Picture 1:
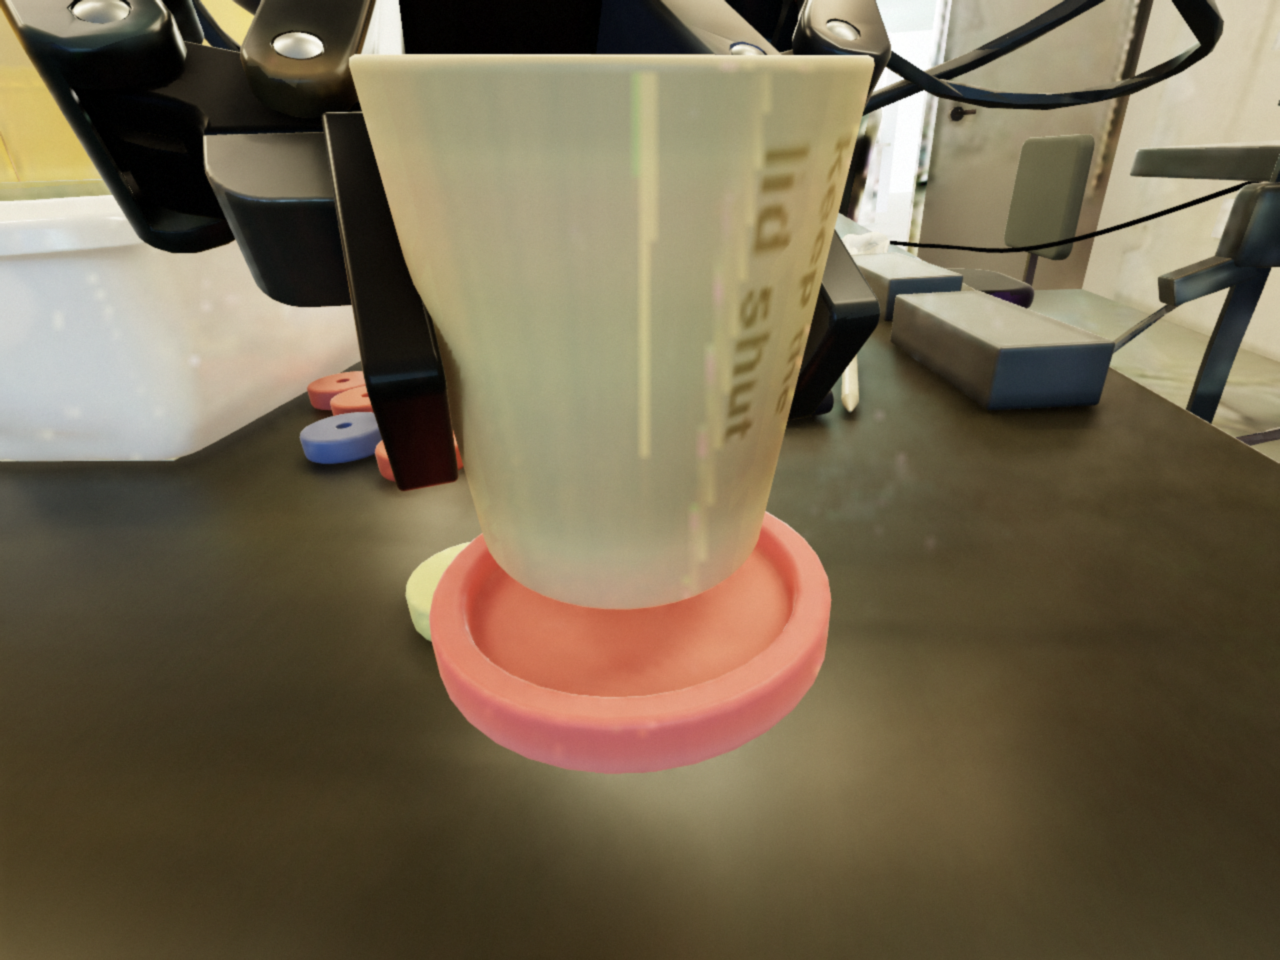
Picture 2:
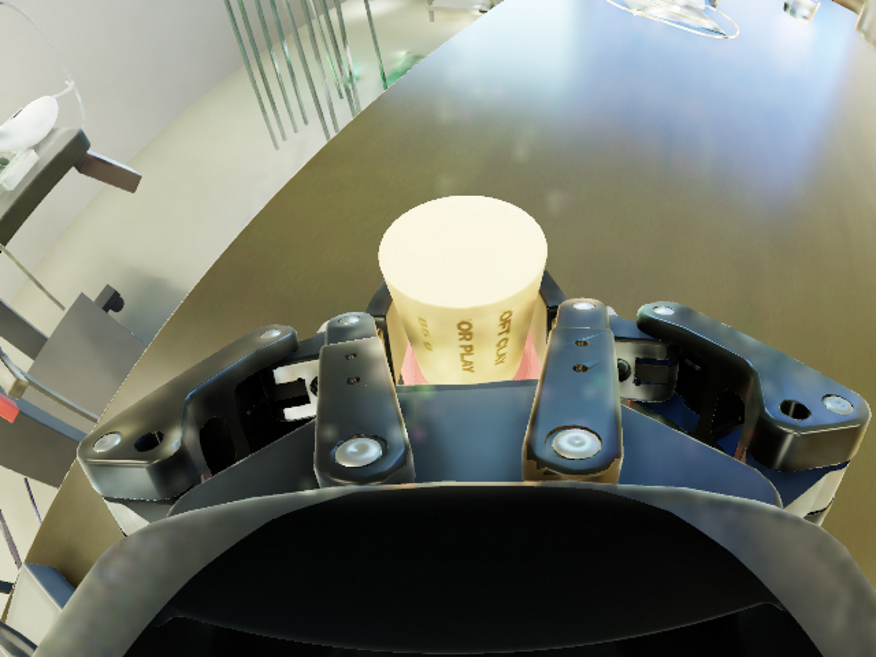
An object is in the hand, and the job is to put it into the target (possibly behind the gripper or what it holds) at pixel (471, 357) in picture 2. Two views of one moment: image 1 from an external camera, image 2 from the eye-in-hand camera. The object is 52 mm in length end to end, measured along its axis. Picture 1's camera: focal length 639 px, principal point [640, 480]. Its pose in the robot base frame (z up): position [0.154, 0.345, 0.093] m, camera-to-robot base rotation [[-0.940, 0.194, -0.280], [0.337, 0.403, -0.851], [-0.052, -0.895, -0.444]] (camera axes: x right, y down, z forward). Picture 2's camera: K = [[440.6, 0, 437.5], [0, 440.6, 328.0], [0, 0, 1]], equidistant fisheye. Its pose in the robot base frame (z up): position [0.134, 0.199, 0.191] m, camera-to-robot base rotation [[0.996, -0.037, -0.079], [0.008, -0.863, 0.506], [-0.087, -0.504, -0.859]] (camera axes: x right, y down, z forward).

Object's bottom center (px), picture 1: [622, 513]
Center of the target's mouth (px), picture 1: [628, 572]
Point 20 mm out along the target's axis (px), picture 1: [619, 439]
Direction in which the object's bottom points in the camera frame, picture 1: [0.00, 0.83, 0.55]
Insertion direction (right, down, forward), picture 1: [0.05, 0.89, 0.44]
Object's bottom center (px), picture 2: [469, 353]
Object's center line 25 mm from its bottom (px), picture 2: [466, 308]
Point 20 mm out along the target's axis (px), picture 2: [469, 331]
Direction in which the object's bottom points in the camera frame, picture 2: [0.09, 0.62, 0.78]
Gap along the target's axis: 8.0 mm
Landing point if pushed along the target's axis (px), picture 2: [470, 363]
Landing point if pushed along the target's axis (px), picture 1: [626, 562]
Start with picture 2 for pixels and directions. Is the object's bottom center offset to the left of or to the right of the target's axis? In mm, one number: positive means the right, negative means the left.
-0.5
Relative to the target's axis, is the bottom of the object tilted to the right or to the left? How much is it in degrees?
0 degrees
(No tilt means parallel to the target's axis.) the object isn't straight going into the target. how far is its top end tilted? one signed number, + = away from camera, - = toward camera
+8°
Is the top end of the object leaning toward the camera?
No
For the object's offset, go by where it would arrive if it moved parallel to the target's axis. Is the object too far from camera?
No
